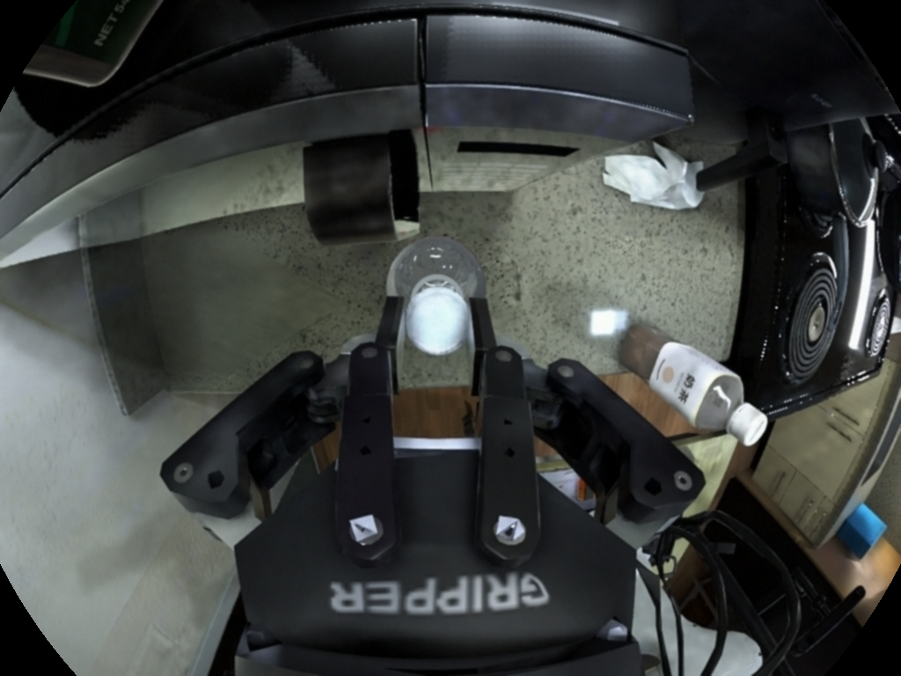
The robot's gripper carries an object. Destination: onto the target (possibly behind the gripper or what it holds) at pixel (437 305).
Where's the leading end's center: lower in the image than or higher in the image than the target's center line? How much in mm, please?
0 mm
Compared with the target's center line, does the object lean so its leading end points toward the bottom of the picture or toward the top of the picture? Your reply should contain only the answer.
down
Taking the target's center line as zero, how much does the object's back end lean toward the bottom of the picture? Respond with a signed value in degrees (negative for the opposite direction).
-8
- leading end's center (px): (437, 319)
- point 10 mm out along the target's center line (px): (437, 310)
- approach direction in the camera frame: [-0.04, -0.32, 0.95]
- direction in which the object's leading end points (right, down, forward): [-0.04, -0.19, 0.98]
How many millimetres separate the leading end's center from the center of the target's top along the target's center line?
Can't tell exactly from nearly end-on: roughly 21 to 40 mm. A look from the side would help.
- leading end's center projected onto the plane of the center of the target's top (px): (437, 305)
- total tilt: 8 degrees
